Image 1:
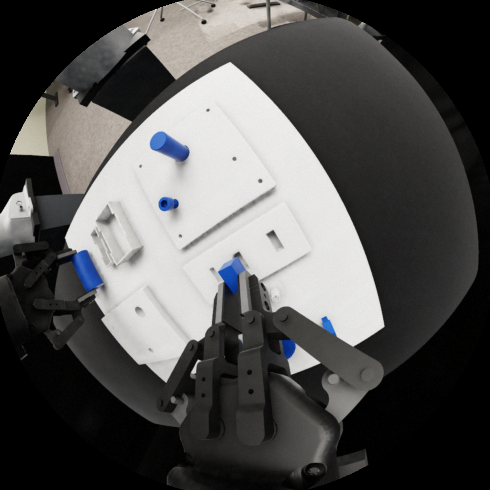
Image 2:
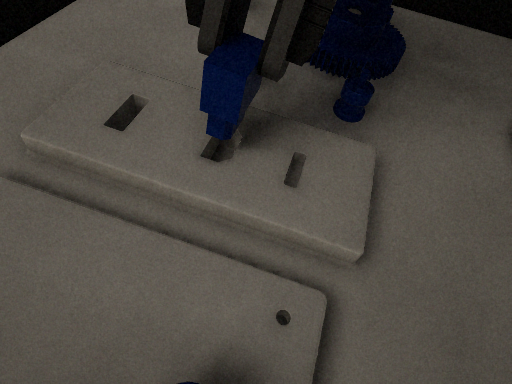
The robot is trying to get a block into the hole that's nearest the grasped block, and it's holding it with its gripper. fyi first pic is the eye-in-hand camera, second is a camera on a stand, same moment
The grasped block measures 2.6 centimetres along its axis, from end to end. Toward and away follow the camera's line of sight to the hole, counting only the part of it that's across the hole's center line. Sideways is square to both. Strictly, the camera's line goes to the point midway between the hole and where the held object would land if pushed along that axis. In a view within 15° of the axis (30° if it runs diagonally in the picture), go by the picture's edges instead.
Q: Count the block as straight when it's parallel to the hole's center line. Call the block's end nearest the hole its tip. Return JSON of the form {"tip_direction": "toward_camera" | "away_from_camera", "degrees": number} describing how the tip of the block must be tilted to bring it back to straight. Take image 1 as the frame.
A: {"tip_direction": "away_from_camera", "degrees": 4}
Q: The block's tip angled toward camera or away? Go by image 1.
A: toward
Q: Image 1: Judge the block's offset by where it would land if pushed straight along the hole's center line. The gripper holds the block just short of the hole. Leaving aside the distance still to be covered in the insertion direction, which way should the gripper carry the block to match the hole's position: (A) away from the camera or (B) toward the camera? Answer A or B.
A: B
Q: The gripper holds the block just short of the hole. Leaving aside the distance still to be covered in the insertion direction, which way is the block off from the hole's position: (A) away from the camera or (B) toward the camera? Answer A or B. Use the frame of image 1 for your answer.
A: A
